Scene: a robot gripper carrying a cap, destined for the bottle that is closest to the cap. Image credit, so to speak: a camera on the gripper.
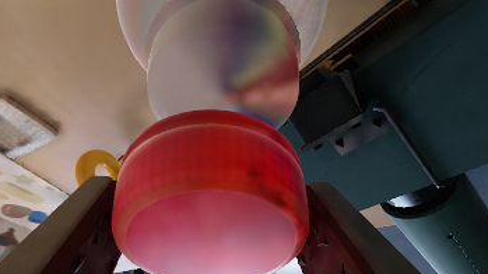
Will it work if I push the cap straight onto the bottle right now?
Not yet. Swing the cap's rear end 10 degrees away from the camera, pivoting on its leading end. Move the cap 3 mm right and 9 mm towards the camera. Then push it straight on.
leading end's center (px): [211, 184]
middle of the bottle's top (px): [222, 100]
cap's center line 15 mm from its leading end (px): [210, 237]
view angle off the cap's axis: 47 degrees
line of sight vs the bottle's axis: 41 degrees
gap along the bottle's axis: 18 mm
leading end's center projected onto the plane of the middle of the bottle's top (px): [211, 128]
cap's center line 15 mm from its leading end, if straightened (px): [210, 243]
